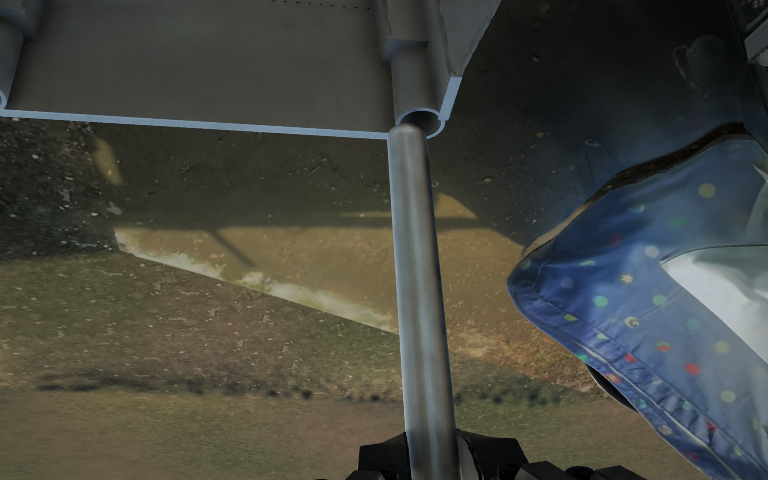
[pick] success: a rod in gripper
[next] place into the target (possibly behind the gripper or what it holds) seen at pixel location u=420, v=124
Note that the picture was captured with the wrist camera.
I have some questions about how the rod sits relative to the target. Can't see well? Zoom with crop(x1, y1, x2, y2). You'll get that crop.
crop(300, 80, 520, 300)
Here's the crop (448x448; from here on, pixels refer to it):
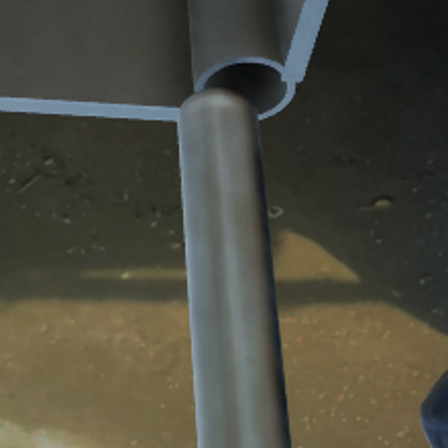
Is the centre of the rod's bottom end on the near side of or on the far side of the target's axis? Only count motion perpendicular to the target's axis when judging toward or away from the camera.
near side
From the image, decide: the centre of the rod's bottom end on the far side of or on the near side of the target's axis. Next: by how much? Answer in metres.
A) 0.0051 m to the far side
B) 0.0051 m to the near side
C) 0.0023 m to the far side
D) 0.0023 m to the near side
D
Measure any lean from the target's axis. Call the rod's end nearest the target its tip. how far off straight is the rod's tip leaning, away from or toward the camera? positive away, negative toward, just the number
+4°
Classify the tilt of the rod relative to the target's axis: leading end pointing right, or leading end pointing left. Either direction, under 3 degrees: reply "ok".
ok
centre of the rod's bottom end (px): (217, 114)
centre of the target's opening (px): (245, 90)
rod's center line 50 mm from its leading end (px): (236, 345)
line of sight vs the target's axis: 50 degrees
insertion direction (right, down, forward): [-0.04, -0.85, 0.53]
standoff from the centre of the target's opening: 0.0069 m
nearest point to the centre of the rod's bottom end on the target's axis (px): (247, 120)
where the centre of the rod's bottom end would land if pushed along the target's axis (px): (215, 84)
